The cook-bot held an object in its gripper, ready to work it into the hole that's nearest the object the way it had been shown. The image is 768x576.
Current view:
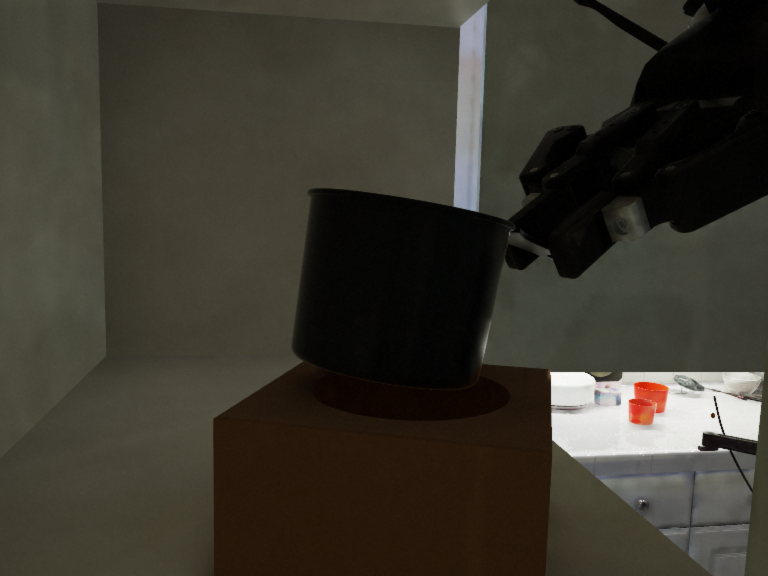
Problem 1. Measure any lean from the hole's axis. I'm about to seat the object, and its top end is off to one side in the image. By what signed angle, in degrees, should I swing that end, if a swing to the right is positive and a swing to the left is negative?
-8°
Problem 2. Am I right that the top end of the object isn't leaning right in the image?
No
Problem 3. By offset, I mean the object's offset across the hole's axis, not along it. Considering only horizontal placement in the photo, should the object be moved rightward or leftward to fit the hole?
It should be moved rightward.
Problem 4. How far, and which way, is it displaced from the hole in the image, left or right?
10 mm left
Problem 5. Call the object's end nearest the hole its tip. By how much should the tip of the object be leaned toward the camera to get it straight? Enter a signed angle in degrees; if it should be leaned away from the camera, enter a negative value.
-5°
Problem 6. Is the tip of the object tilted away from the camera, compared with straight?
No
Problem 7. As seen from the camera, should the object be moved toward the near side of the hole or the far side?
near
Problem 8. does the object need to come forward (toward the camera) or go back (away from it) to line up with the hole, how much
forward, 2 mm
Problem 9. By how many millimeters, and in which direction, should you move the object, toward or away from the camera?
2 mm toward the camera
